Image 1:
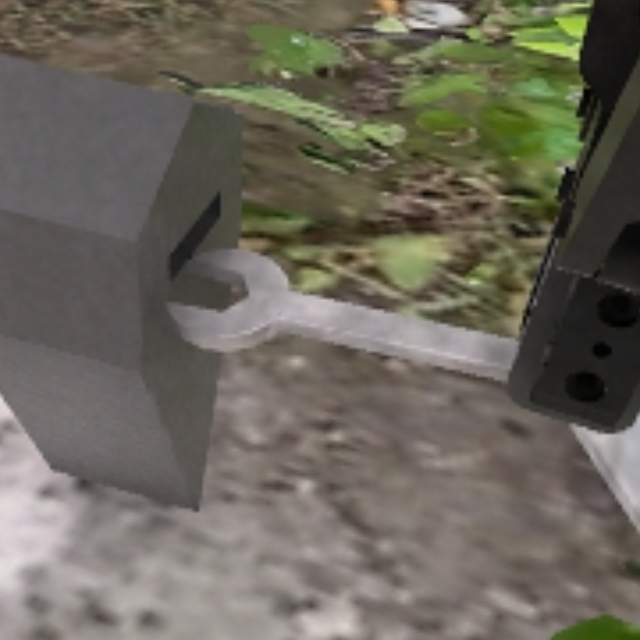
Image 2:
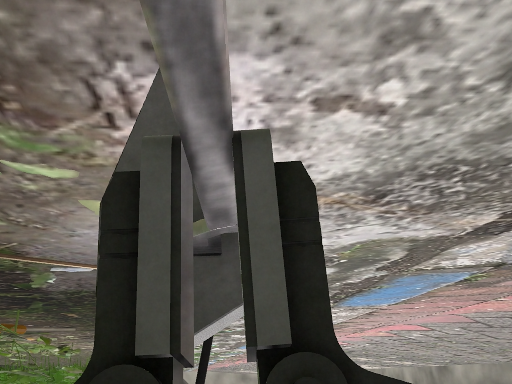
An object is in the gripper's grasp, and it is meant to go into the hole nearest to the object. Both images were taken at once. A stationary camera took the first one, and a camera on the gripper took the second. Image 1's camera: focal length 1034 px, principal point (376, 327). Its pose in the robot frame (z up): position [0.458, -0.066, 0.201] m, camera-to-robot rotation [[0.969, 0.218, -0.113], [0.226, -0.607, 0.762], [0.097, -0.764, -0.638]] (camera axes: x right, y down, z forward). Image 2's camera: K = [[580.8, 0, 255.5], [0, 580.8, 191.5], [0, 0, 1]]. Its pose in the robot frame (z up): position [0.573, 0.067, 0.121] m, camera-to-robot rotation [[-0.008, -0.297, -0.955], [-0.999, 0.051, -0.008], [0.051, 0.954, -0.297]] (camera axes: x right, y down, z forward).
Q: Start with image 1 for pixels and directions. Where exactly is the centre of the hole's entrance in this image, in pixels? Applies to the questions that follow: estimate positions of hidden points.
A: (196, 235)
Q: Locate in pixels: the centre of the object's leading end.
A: (176, 286)
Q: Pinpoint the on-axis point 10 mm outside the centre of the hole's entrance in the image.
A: (244, 247)
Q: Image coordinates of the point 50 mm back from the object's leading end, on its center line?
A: (439, 344)
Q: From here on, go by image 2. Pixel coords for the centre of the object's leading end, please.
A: (225, 236)
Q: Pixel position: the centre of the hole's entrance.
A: (180, 246)
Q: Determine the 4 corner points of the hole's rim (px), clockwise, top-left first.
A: (138, 237), (221, 234), (221, 255), (138, 258)
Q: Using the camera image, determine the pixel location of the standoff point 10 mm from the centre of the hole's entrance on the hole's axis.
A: (177, 239)
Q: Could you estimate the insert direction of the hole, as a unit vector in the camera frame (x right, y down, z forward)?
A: [-0.03, 0.30, 0.95]
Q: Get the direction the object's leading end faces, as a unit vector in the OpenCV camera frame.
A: [-0.02, 0.27, 0.96]
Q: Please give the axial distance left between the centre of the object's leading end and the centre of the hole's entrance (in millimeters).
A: 2 mm
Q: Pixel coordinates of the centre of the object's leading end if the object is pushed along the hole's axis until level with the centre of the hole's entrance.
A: (225, 238)
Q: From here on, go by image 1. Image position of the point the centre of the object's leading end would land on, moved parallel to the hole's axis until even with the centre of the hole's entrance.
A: (166, 284)
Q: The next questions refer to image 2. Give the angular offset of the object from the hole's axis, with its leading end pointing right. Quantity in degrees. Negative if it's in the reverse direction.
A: 1
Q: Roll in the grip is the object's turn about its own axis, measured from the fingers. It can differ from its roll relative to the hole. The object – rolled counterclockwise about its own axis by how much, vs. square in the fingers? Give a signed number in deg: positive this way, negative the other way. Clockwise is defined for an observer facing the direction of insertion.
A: 8
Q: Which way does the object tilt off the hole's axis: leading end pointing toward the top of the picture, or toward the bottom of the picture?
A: up
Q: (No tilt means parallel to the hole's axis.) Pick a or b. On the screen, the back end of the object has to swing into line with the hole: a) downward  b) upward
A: b
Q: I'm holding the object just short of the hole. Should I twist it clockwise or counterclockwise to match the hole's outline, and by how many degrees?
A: Clockwise, 9 degrees.
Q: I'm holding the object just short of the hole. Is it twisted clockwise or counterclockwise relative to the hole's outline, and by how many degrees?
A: Counterclockwise, 9 degrees.
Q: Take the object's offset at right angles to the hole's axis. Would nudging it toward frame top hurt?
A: Yes
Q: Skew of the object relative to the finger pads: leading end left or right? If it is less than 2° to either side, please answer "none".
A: none
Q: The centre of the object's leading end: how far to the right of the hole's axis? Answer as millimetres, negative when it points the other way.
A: 14
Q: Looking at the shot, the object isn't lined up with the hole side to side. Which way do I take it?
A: Left
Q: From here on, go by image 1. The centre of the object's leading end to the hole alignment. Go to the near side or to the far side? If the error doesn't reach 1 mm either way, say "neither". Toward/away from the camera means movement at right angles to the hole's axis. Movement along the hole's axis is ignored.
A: far side
